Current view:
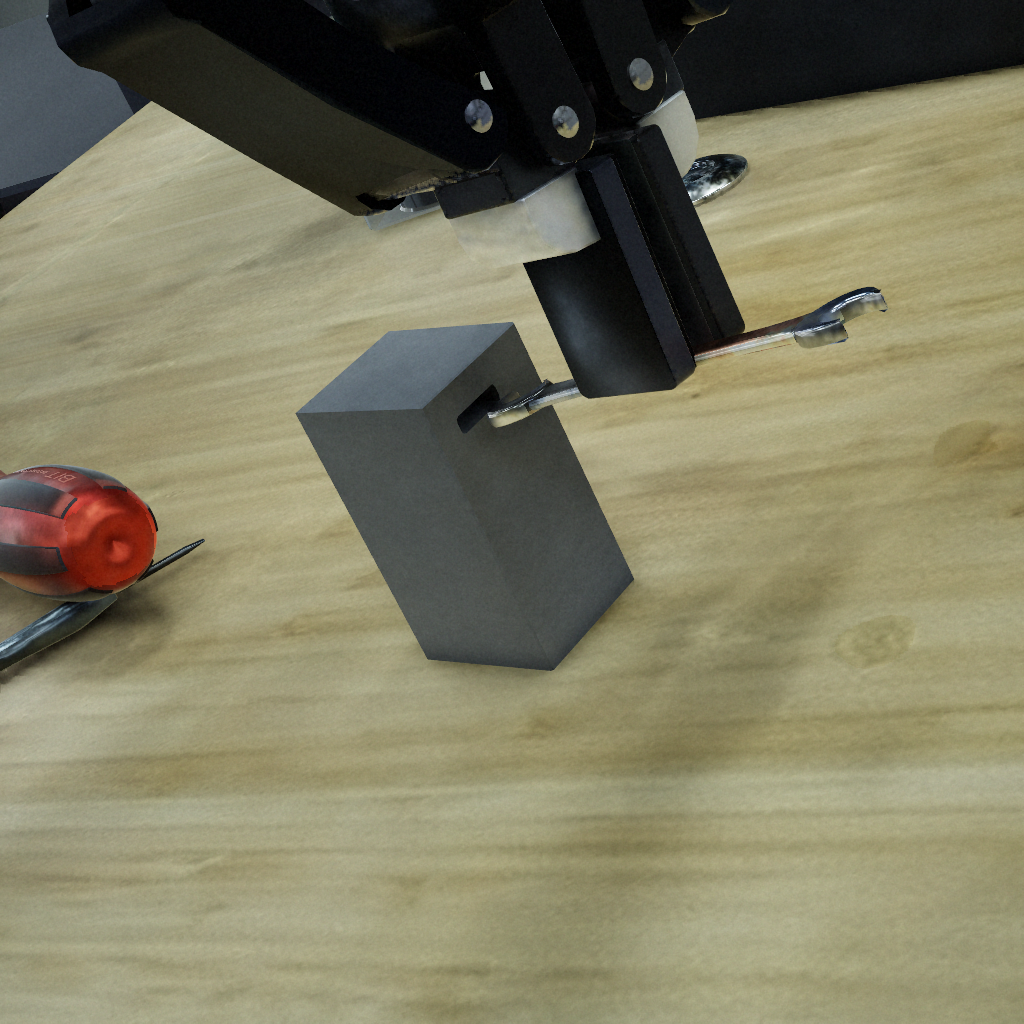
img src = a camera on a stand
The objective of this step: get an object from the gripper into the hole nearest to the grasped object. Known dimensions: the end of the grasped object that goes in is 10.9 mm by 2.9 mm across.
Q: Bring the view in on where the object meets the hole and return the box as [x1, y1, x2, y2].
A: [430, 290, 620, 480]
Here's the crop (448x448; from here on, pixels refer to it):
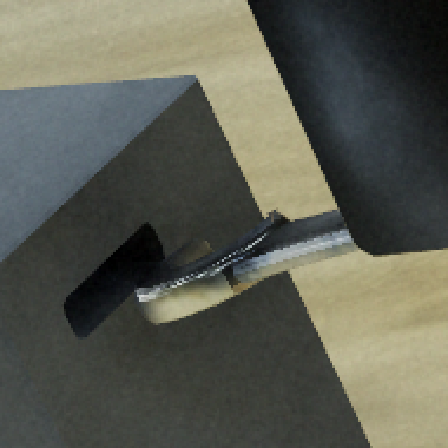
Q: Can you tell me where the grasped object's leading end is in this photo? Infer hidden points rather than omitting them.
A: (161, 281)
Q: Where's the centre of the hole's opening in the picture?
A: (114, 281)
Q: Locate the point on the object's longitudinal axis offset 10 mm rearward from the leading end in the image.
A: (244, 259)
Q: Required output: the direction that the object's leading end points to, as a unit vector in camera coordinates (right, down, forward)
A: [-0.60, 0.12, 0.79]
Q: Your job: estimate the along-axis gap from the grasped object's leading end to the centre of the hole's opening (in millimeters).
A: 5.0
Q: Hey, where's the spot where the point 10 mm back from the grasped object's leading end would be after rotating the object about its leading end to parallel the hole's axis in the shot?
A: (259, 277)
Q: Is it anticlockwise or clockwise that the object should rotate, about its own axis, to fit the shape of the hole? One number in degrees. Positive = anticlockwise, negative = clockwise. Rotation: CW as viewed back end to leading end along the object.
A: 3
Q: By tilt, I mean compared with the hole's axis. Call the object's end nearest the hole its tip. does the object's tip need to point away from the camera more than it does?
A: no
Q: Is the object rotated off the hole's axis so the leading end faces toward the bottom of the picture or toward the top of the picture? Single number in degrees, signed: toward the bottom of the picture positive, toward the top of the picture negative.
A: 8
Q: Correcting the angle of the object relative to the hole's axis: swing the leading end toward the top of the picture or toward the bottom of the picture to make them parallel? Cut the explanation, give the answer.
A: Up
